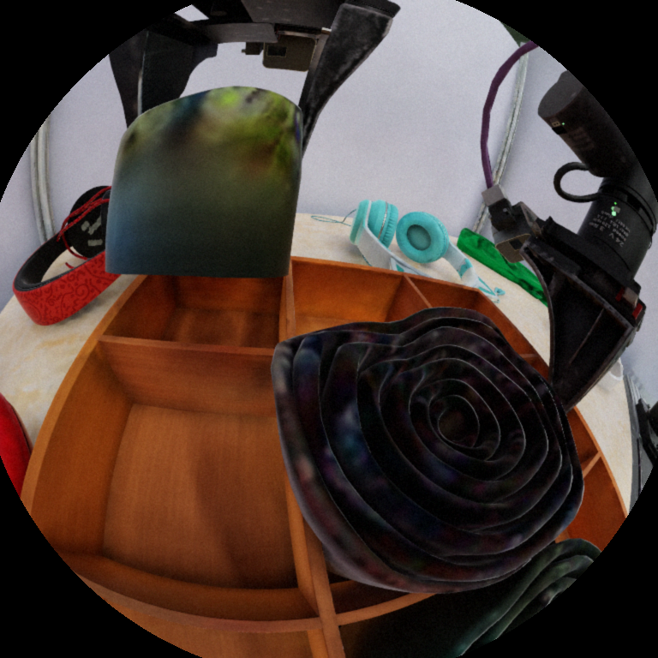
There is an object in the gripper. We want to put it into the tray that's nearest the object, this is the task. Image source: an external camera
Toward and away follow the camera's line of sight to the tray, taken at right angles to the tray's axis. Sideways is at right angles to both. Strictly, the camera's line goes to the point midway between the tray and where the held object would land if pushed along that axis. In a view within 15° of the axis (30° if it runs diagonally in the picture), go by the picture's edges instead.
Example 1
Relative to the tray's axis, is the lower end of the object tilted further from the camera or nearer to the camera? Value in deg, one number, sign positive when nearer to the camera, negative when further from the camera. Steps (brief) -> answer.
If it were straight, the object would be seen about 65° from end-on
It's seen about 84° from end-on
Its top leans 84 - 65 = 19° further from the camera, so its lower end points nearer to the camera
Final answer: 19
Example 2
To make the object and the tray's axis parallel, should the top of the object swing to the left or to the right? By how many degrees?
6° left
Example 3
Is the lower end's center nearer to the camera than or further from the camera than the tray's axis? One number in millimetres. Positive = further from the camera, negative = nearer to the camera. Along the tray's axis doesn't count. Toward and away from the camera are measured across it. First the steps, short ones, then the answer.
Lower end at [201, 265], tray at [207, 286]
Gap along the axis ≈ 14.2 mm
Pushed straight in, it lands at [203, 292]
Its miss has a component of 5.7 px nearer to the camera
Scale that way ≈ 1.04 px/mm
Offset = 5.7 / 1.04 = 5.5 mm
Final answer: -5.5
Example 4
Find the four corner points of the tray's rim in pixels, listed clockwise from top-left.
[168, 253], [286, 258], [288, 349], [101, 335]
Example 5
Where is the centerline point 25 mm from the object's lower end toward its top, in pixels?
[205, 210]
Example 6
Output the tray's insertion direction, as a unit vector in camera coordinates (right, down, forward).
[-0.20, 0.76, 0.61]
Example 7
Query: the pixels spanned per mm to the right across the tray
1.9
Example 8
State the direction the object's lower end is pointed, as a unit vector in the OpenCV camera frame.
[-0.13, 0.94, 0.31]
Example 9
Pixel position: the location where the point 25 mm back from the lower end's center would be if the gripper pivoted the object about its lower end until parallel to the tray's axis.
[200, 211]
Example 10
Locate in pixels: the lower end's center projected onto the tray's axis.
[205, 260]
